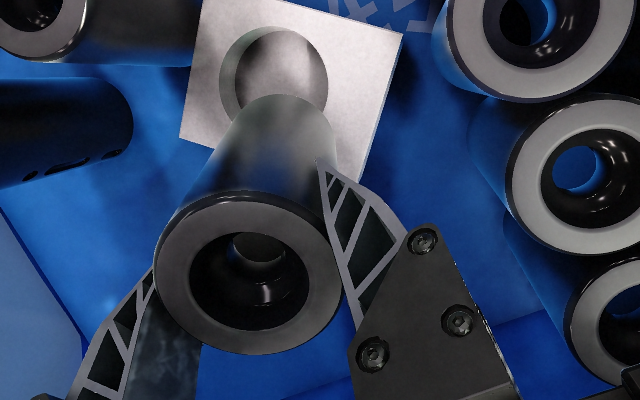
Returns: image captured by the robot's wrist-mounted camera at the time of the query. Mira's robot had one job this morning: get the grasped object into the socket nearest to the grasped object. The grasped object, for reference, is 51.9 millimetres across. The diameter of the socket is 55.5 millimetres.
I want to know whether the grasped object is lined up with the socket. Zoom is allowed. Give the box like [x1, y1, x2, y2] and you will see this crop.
[0, 0, 390, 390]
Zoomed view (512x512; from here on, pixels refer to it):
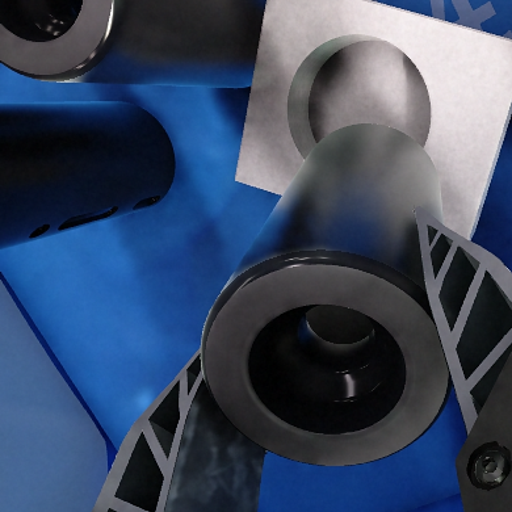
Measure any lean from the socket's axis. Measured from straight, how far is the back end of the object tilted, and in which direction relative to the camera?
7°, toward the camera
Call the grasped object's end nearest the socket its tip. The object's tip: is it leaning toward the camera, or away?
away
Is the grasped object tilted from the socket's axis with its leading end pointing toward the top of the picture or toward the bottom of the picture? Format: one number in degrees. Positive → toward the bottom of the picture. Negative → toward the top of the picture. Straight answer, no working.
-13
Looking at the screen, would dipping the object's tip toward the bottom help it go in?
Yes
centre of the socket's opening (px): [357, 113]
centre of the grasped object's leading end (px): [369, 193]
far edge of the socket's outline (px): [291, 135]
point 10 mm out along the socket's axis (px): [349, 114]
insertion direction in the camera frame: [0.19, -0.26, 0.95]
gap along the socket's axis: 9 mm
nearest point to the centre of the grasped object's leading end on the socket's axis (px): [350, 114]
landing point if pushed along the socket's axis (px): [376, 189]
